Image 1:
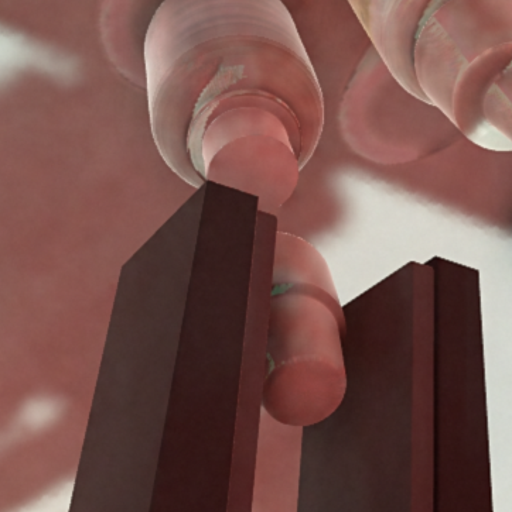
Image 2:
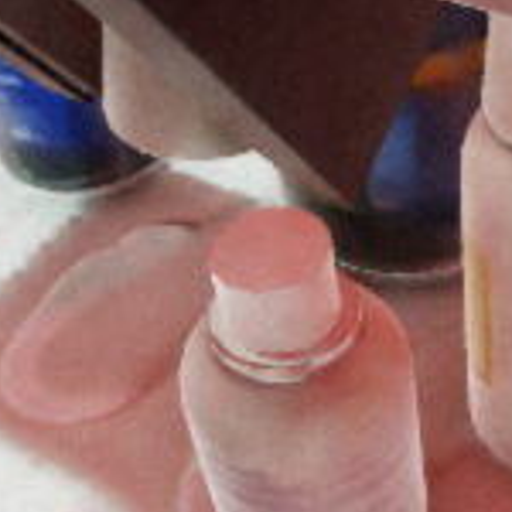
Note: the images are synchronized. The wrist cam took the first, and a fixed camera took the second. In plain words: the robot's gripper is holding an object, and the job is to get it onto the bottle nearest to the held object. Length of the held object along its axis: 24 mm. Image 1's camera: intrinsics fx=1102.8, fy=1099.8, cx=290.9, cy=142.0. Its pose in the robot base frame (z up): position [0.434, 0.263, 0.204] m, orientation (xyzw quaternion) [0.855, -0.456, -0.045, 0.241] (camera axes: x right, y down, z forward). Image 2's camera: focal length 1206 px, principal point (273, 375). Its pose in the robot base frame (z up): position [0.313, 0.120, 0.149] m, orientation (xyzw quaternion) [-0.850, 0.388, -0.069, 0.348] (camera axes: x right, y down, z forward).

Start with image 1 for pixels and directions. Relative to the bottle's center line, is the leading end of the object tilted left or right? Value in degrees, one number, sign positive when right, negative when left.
-6
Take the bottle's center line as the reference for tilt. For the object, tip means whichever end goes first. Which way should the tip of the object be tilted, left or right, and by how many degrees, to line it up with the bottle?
Right, 6 degrees
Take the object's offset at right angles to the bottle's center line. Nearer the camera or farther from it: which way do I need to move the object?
Nearer the camera.
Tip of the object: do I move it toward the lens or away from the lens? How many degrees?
Toward the lens, 4°
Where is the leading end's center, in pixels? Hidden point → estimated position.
(261, 293)
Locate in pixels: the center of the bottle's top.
(252, 176)
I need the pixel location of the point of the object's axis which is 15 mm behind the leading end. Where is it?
(287, 352)
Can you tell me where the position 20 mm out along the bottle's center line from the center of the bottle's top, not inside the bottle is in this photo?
(269, 245)
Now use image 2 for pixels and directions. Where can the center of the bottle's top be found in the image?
(269, 247)
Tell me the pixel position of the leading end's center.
(207, 105)
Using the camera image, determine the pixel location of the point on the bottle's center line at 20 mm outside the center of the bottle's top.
(238, 106)
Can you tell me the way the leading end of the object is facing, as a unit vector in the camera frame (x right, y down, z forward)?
[0.04, 0.70, 0.71]
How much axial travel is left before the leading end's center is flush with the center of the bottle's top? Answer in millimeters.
24.2 mm
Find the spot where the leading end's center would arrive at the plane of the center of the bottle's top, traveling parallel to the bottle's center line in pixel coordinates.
(248, 279)
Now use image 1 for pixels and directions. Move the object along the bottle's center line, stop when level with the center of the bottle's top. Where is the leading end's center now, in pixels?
(243, 205)
